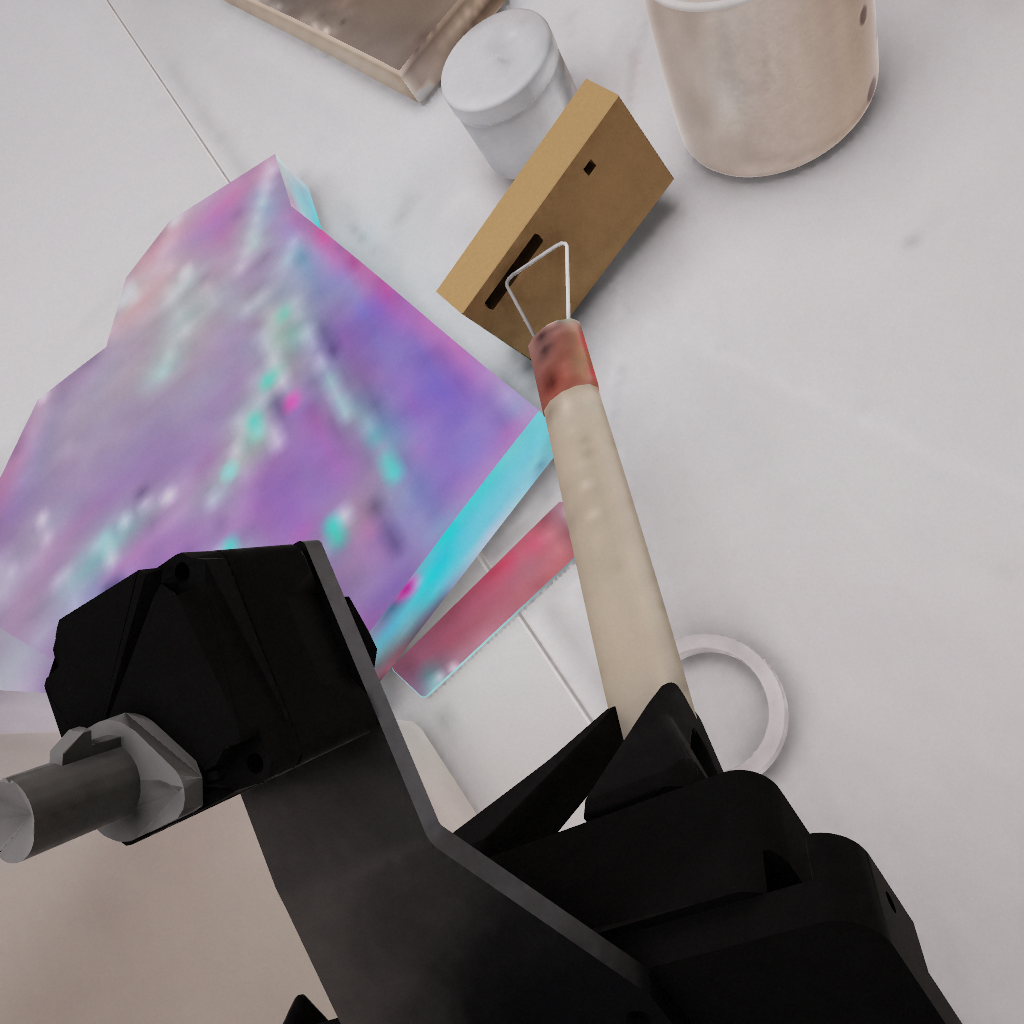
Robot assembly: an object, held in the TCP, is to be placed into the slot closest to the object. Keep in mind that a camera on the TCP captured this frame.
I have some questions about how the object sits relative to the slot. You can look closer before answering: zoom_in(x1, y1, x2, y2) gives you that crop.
zoom_in(370, 40, 790, 460)
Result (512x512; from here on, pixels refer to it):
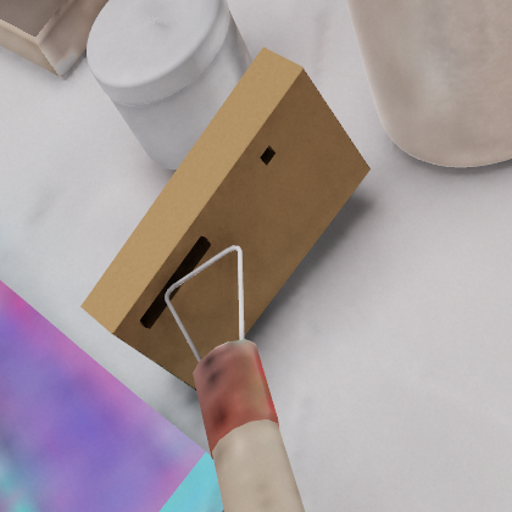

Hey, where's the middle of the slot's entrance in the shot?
x=175, y=283

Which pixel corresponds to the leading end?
x=200, y=266

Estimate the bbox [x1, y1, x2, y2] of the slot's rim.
[138, 234, 212, 330]

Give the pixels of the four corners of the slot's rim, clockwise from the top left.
x=202, y=234, x=212, y=243, x=149, y=330, x=138, y=322

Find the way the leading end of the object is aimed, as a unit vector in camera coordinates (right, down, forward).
[-0.13, -0.77, 0.62]

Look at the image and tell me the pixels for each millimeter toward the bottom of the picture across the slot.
2.9

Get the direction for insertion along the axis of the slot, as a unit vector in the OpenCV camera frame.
[-0.59, -0.62, 0.52]

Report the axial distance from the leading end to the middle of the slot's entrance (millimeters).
6

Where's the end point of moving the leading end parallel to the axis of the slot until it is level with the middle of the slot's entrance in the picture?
x=189, y=258

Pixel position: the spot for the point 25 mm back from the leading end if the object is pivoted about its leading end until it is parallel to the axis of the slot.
x=245, y=300

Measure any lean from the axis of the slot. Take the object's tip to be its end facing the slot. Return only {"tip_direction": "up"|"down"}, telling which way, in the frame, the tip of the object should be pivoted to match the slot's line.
{"tip_direction": "down"}

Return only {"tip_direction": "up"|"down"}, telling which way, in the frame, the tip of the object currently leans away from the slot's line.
{"tip_direction": "up"}

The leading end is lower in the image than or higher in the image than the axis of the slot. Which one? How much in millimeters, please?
10 mm higher

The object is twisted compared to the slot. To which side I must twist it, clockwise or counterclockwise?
Counterclockwise

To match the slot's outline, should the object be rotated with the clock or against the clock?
against

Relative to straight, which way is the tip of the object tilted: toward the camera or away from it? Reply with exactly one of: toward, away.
away

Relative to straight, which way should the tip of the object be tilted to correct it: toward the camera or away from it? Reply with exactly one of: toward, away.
toward
